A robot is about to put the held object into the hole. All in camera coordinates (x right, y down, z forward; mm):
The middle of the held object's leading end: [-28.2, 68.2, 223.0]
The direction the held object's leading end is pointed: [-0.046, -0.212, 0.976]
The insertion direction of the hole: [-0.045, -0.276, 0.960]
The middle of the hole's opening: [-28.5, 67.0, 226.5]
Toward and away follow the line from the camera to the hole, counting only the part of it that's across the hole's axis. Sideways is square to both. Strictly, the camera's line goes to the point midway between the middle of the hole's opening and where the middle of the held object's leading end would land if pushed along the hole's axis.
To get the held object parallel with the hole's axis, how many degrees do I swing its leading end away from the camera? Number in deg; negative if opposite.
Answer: -4

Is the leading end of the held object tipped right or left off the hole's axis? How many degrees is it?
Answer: 0°

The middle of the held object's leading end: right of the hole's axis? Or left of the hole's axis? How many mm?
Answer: 0.2 mm right
